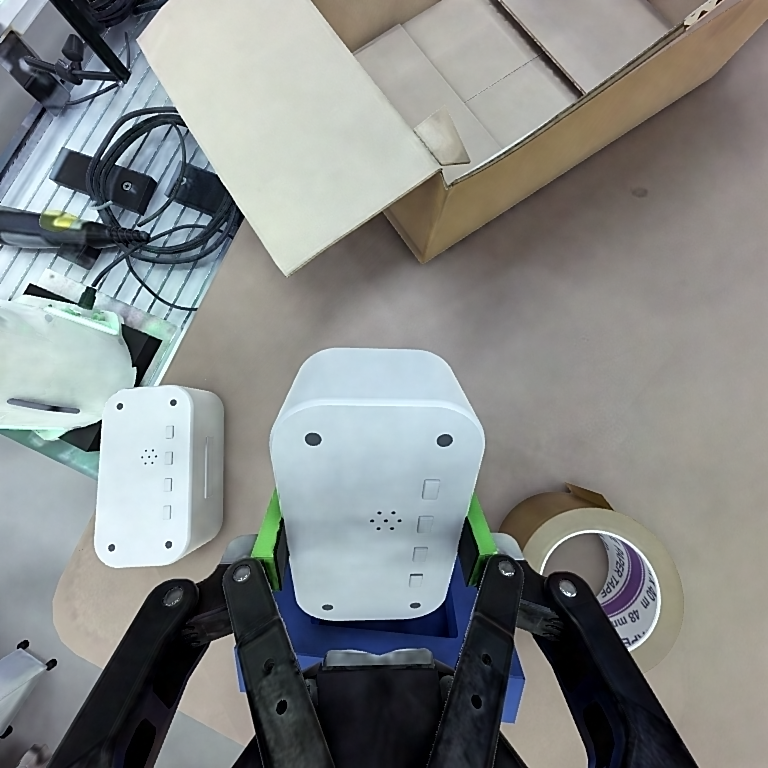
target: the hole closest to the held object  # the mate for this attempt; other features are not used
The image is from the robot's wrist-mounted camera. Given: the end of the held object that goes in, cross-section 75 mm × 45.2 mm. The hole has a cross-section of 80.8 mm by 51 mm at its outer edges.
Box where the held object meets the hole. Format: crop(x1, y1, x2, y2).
crop(100, 298, 570, 768)
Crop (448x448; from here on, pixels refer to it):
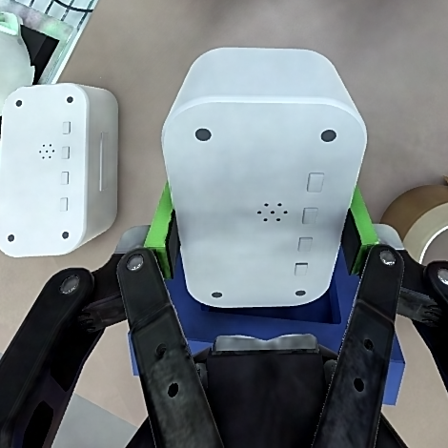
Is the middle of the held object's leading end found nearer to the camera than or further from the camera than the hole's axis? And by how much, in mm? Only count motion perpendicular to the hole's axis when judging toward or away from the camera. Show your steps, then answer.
Leading end at [258, 265], hole at [272, 275]
Gap along the axis ≈ 13.0 mm
Pushed straight in, it lands at [257, 281]
Its miss has a component of 6.8 px nearer to the camera
Scale that way ≈ 1.46 px/mm
Offset = 6.8 / 1.46 = 4.7 mm
=> Nearer, 4.7 mm
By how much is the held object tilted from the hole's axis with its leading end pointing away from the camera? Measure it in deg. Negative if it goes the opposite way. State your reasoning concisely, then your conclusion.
Leading end at [258, 265]
50 mm back along its center line: [260, 212]
If it were straight, that would be at [260, 197]
The difference has a component of 13.2 px nearer to the camera
At about 1.25 px/mm, that's 13.2 / 1.25 = 10.6 mm
Its back end leans asin(10.6 / 50) = 12° that way, so its leading end points further from the camera
=> 12
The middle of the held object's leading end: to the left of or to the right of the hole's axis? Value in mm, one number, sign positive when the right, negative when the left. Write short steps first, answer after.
Leading end at [258, 265], hole at [272, 275]
Gap along the axis ≈ 13.0 mm
Pushed straight in, it lands at [257, 281]
Its miss has a component of 14.5 px to the left
Scale that way ≈ 1.56 px/mm
Offset = 14.5 / 1.56 = 9.3 mm
=> -9.3
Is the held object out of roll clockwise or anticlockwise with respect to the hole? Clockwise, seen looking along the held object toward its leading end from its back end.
Anticlockwise
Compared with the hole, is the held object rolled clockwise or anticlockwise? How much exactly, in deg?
Anticlockwise, 7 degrees
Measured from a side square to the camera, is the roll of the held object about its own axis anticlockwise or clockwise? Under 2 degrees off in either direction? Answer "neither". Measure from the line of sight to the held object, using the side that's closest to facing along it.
Anticlockwise
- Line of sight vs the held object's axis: 29 degrees
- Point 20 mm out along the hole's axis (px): [273, 251]
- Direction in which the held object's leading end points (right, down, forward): [-0.04, 0.88, 0.48]
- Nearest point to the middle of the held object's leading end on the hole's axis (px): [273, 260]
